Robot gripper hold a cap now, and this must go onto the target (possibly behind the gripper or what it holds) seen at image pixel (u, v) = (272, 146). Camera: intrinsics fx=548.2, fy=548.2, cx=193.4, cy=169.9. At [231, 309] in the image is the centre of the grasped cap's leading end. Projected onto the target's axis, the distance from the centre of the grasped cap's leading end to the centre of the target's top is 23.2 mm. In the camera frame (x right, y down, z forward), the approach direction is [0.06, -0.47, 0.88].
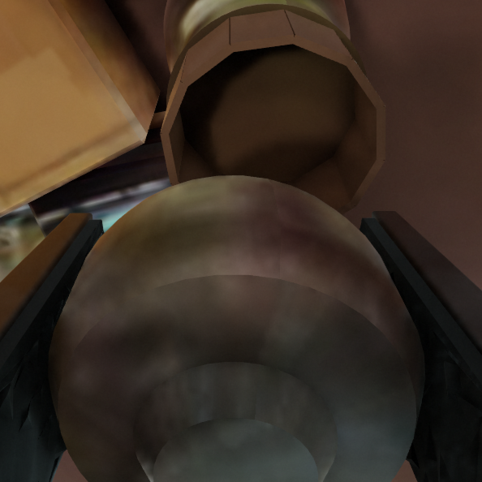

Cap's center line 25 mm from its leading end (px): [234, 469]
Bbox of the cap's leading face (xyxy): [83, 173, 382, 420]
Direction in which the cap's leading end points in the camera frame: [0.05, -0.38, 0.92]
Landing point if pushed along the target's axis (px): [230, 217]
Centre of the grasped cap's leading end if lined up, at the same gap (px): [285, 226]

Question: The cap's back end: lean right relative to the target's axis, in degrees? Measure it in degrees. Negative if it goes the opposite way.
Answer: 1.0

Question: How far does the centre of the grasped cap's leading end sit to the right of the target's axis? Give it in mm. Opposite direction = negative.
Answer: -8

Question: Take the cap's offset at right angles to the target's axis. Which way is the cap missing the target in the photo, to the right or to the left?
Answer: It's missing it to the left.

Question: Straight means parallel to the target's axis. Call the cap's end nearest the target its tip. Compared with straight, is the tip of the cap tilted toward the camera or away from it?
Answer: The tip is tilted 5.8° away from the camera.

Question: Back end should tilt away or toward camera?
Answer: away

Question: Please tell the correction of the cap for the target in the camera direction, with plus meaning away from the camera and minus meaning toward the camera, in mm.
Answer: -13 mm
